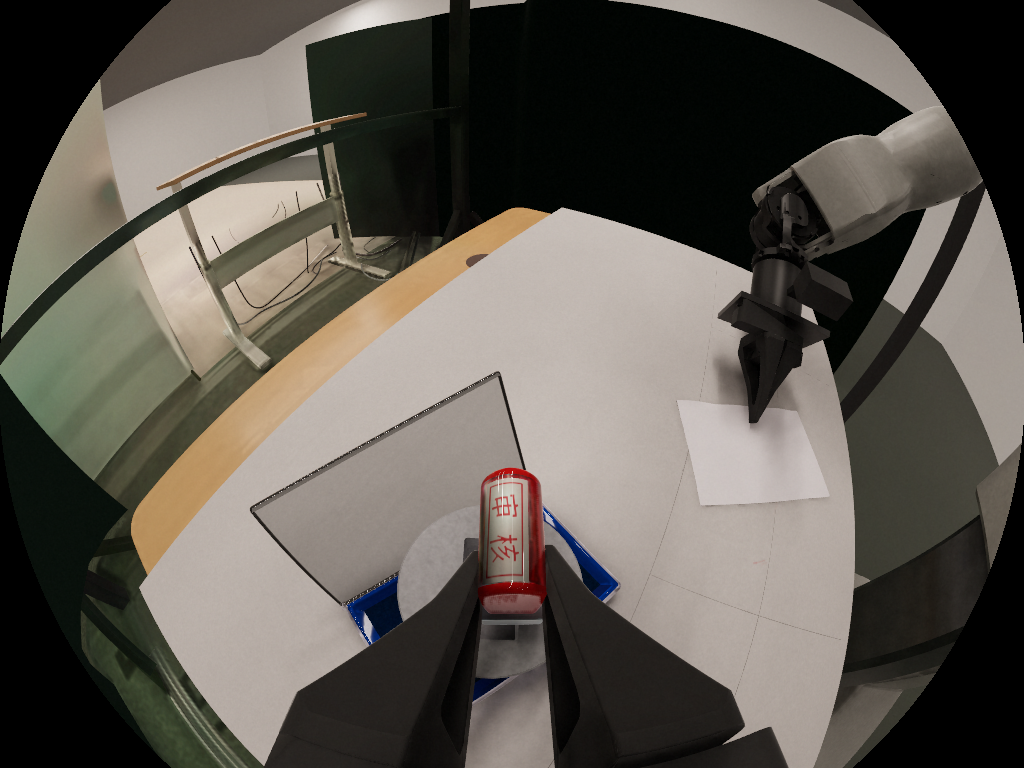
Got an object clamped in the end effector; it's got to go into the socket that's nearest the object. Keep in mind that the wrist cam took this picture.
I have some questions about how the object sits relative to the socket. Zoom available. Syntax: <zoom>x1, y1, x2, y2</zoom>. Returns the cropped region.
<zoom>410, 490, 600, 680</zoom>
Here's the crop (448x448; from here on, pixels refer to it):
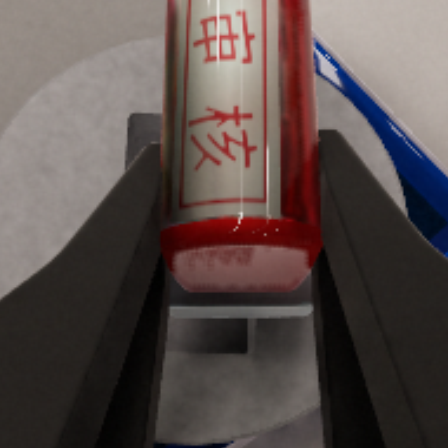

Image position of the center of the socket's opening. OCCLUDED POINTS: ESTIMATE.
[188, 231]

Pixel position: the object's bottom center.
[238, 193]

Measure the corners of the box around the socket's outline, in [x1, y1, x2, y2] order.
[113, 112, 256, 354]

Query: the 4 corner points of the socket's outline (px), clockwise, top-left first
[128, 112], [256, 116], [255, 354], [113, 348]

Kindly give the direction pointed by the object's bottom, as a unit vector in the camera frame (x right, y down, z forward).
[-0.01, 0.71, 0.71]

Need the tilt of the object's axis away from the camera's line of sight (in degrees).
14

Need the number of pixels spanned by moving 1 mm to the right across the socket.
5.6

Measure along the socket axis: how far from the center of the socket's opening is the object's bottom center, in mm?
Can't tell exactly from nearly end-on: about 0 to 11 mm. A look from the side would help.

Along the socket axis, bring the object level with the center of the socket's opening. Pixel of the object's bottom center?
[237, 202]

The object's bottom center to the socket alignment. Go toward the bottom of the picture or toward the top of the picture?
down

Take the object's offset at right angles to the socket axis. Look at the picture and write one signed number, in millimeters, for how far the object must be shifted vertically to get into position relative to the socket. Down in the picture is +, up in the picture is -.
+5.6 mm

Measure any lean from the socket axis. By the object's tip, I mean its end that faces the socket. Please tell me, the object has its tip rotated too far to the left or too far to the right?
Too far to the right.

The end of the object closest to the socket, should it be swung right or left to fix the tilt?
It should be swung left.

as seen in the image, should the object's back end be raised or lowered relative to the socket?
it should be lowered.

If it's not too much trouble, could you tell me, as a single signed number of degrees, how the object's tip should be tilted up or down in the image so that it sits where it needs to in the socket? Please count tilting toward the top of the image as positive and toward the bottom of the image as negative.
+2°
